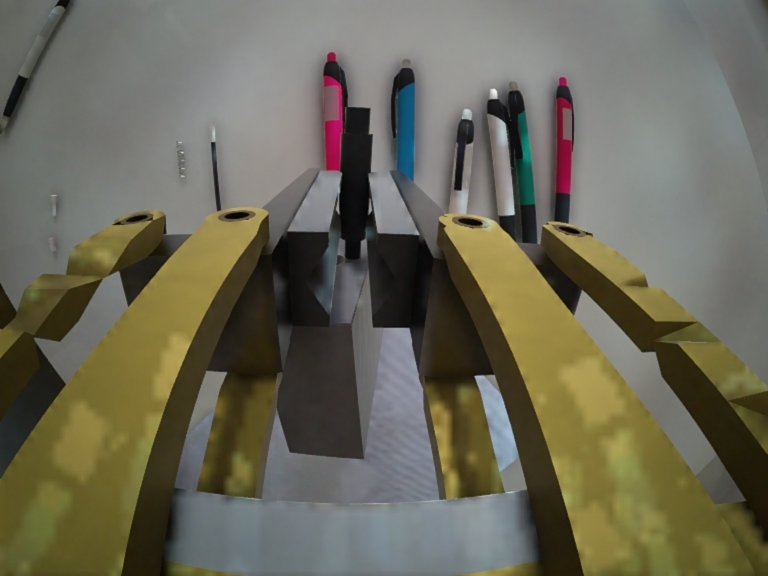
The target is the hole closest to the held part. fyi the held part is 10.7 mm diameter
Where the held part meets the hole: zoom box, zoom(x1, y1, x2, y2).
zoom(290, 140, 440, 290)
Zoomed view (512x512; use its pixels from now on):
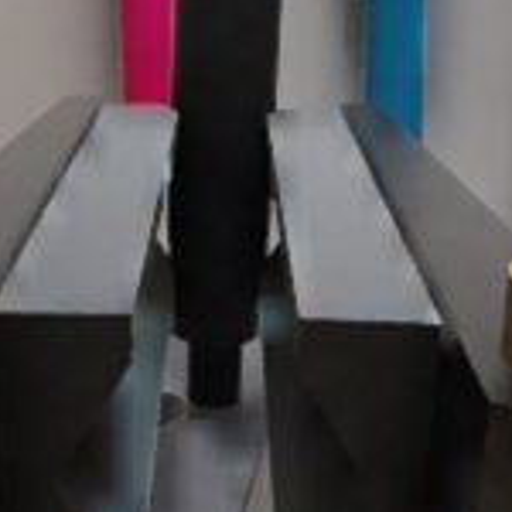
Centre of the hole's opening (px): (131, 410)
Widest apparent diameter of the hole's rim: 112 px
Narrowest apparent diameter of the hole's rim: 41 px
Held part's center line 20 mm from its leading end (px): (219, 219)
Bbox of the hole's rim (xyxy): [75, 390, 187, 432]
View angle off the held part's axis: 68 degrees
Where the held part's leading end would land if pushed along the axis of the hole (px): (214, 404)
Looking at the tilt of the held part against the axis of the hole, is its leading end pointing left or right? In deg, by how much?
5 degrees left
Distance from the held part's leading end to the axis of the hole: 9.0 mm
